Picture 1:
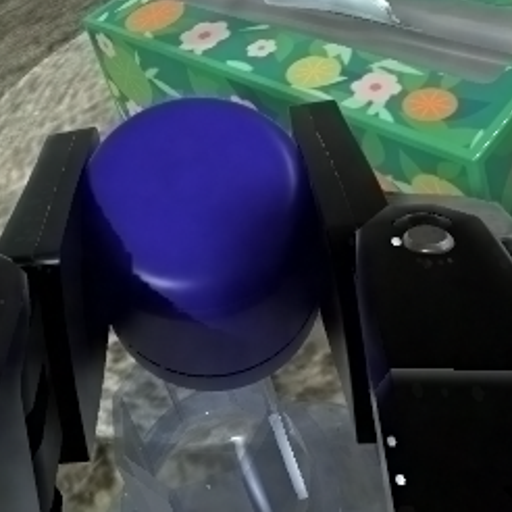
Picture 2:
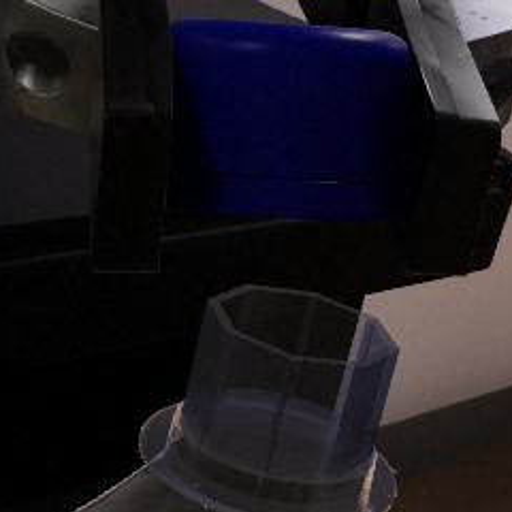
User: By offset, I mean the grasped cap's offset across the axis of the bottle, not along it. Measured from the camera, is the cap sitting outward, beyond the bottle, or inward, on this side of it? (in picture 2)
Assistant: Inward
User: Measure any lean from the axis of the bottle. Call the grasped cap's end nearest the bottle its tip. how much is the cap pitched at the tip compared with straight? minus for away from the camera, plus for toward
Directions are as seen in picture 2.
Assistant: +12°
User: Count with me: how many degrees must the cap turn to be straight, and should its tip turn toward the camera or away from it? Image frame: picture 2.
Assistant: 12 degrees, away from the camera.
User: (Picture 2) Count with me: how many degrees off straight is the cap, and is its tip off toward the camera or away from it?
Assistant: 12 degrees, toward the camera.
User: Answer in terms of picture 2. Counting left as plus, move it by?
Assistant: -6.2 mm
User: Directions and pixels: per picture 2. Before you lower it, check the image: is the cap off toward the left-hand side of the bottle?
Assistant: Yes
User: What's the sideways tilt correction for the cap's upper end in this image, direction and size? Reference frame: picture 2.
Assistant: Right, 11°
